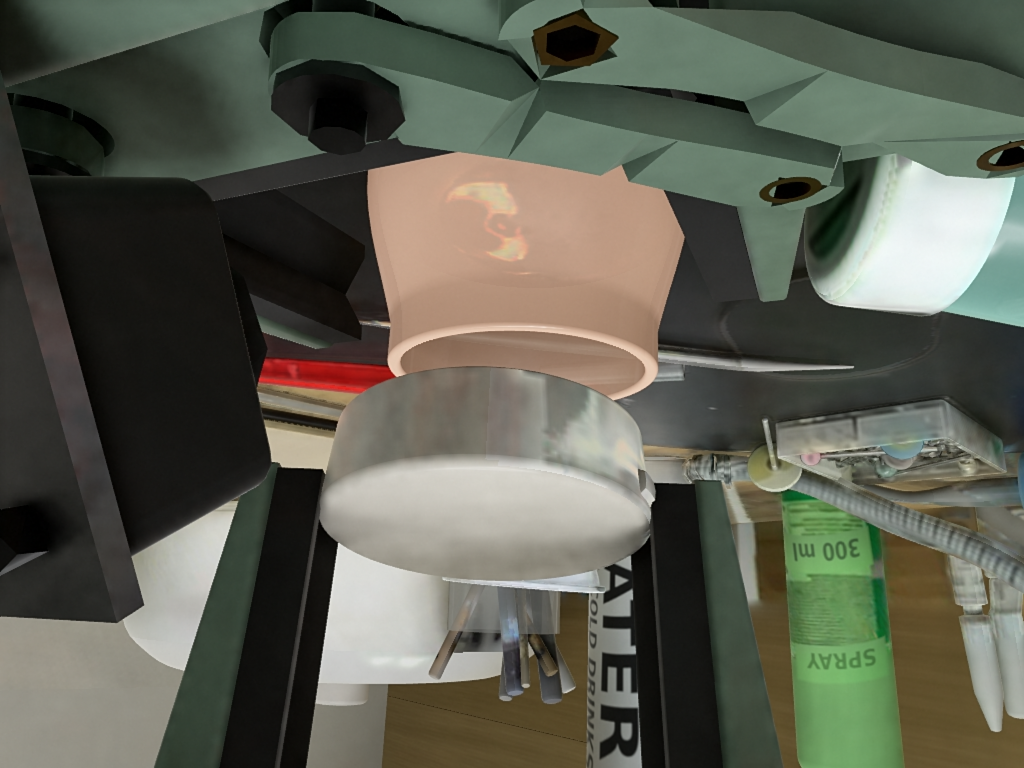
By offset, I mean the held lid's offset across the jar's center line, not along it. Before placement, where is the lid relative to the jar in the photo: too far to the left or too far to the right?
It's too far to the left.
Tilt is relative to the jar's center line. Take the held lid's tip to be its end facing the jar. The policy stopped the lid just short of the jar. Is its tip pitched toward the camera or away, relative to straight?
Its tip is pitched away from the camera.
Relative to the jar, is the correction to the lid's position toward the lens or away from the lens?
Toward the lens
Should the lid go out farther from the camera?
No
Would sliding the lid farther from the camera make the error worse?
Yes
